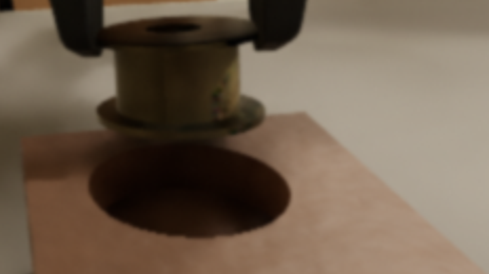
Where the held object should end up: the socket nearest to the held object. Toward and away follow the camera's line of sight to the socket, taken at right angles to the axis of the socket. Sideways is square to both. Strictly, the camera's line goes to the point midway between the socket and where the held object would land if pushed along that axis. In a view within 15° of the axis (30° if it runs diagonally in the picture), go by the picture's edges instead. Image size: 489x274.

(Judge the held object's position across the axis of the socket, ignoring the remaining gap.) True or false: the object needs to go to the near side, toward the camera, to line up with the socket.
True
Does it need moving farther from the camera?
No.
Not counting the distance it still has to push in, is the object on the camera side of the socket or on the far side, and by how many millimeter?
On the far side, 9 mm.
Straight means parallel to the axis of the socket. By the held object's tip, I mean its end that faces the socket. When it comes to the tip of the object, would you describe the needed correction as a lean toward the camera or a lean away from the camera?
Away
